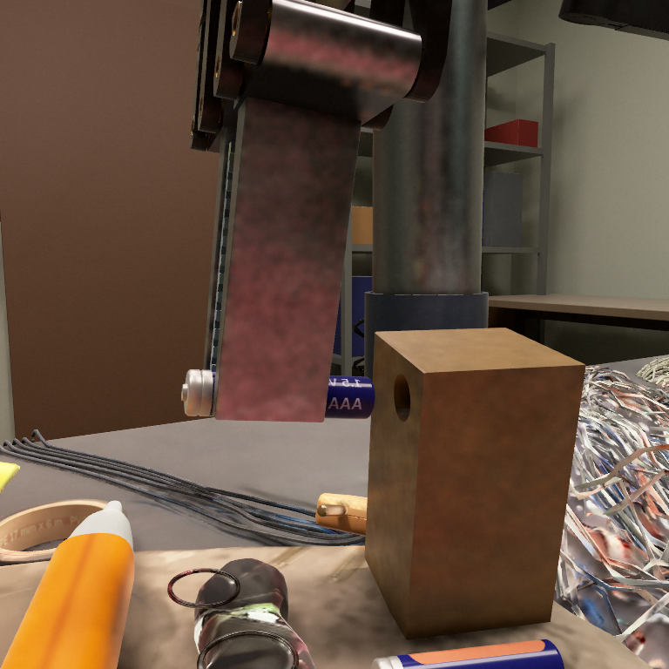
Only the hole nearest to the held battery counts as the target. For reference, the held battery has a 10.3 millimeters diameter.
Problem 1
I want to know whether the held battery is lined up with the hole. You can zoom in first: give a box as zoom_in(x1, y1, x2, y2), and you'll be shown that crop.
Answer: zoom_in(260, 320, 410, 470)
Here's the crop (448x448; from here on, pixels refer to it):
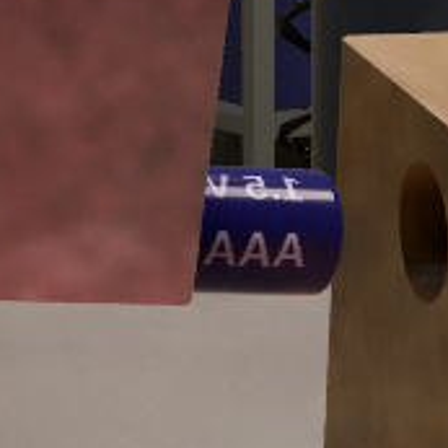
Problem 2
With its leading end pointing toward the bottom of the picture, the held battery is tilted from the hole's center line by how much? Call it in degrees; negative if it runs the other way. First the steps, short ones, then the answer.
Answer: Leading end at (321, 232)
10 mm back along its center line: (207, 229)
If it were straight, that would be at (204, 239)
The difference has a component of 10.0 px toward the top of the picture
At about 12.41 px/mm, that's 10.0 / 12.41 = 0.8 mm
Its tail end leans asin(0.8 / 10) = 5° that way, so its leading end points toward the bottom of the picture
Answer: 5
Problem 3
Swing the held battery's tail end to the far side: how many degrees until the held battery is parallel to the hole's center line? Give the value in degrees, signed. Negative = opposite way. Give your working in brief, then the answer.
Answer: If it were straight, the held battery would be seen about 74° from end-on
It's seen about 67° from end-on
Its tail end leans 74 - 67 = 7° to the near side, so its leading end points to the far side
Answer: 7
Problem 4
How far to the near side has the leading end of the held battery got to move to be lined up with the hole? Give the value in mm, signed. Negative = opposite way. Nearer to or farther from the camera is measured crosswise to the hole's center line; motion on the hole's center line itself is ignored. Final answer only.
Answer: -6.3
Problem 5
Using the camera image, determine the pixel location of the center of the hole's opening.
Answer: (422, 231)
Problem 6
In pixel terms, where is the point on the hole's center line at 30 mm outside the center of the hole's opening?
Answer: (83, 251)
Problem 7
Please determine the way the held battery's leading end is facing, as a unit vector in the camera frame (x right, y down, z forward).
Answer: [0.94, 0.06, 0.33]
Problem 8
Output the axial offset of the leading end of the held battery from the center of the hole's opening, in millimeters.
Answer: 11.0 mm
